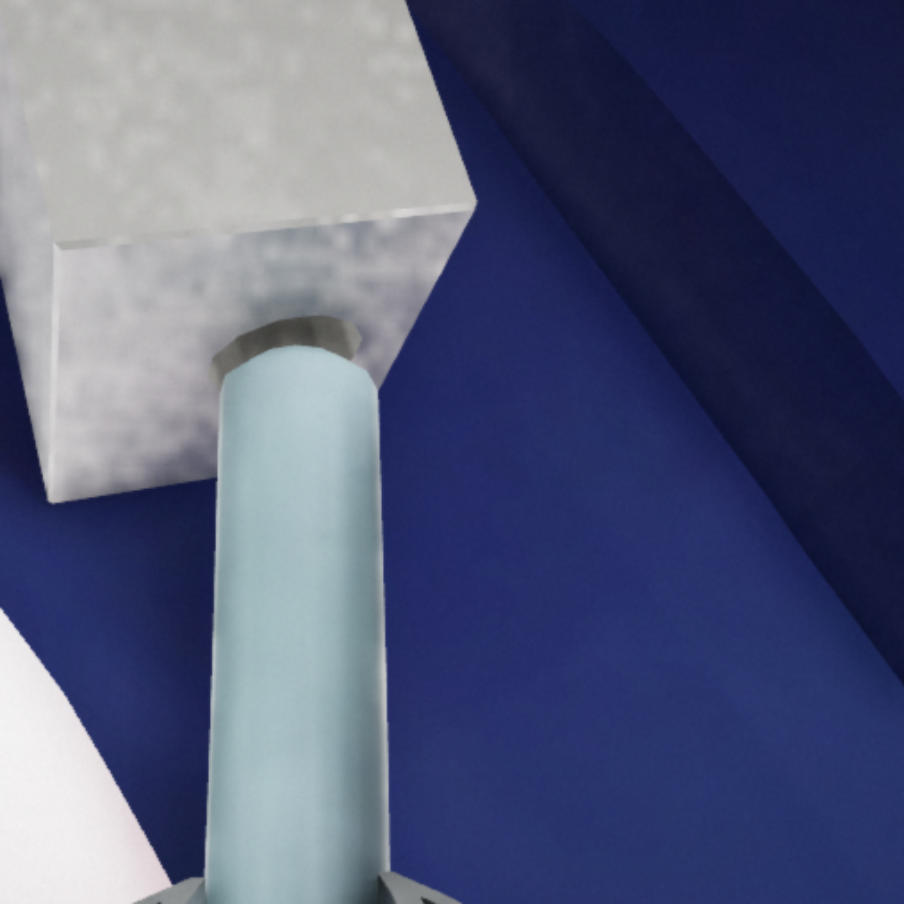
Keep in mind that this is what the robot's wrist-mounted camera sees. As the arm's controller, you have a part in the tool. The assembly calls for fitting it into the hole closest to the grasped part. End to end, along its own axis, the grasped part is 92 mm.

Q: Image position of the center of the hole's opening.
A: (285, 358)
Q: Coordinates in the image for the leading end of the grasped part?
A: (299, 371)
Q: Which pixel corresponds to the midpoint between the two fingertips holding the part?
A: (291, 898)
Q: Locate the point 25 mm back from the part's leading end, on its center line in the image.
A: (297, 576)
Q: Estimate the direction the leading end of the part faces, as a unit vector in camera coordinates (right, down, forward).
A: [0.00, -0.93, 0.38]
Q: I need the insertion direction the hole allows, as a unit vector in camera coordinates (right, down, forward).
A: [-0.26, -0.92, 0.30]
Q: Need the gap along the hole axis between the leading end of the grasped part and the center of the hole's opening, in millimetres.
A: 4 mm
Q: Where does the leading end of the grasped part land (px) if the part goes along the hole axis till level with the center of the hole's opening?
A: (291, 342)
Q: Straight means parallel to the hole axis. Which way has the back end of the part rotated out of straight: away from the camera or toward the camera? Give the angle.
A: Toward the camera, 5°
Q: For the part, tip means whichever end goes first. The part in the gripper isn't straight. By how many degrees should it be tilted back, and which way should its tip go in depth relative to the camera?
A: 5°, tip toward the camera
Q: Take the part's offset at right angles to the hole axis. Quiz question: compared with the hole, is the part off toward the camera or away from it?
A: Toward it
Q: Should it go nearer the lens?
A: No
